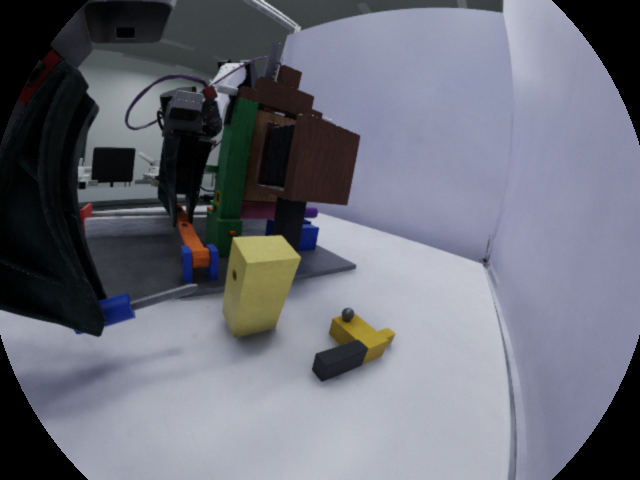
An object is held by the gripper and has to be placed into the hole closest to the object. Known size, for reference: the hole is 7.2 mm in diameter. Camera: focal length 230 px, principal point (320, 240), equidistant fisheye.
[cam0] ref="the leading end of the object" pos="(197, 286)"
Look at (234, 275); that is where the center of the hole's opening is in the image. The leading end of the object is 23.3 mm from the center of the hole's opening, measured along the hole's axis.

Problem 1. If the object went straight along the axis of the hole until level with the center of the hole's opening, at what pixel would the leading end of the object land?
(233, 281)
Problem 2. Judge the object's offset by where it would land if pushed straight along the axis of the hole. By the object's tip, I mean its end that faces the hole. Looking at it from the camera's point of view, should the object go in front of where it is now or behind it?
front
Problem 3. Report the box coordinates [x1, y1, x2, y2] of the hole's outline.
[232, 269, 236, 280]
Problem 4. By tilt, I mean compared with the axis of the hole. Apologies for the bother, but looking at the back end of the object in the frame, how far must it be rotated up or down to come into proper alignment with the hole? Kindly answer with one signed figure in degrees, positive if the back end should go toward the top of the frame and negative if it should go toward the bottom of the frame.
+10°
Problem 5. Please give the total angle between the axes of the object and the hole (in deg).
10°
